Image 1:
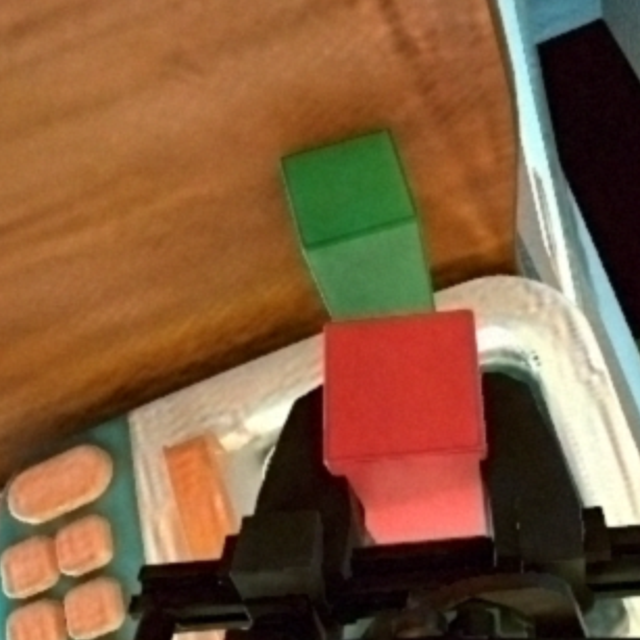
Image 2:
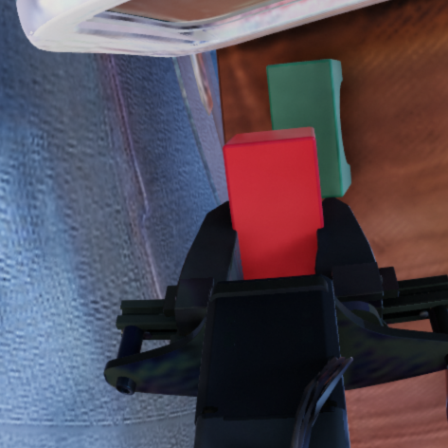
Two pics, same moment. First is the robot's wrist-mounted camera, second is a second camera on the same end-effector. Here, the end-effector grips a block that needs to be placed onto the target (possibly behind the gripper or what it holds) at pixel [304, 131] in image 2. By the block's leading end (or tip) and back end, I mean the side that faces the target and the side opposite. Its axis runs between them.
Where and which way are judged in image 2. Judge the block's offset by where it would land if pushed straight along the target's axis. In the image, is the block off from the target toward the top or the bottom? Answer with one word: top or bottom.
bottom
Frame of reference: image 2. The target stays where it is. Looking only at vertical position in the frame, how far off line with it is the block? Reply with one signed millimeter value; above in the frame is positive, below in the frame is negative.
-25.5 mm
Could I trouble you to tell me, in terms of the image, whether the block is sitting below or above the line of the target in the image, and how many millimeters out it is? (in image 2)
Below, 25.5 mm
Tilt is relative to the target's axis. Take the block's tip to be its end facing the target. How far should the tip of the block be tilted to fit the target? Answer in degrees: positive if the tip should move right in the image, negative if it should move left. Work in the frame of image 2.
+12°
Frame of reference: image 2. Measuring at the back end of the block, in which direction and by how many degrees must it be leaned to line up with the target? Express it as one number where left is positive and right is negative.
+12°
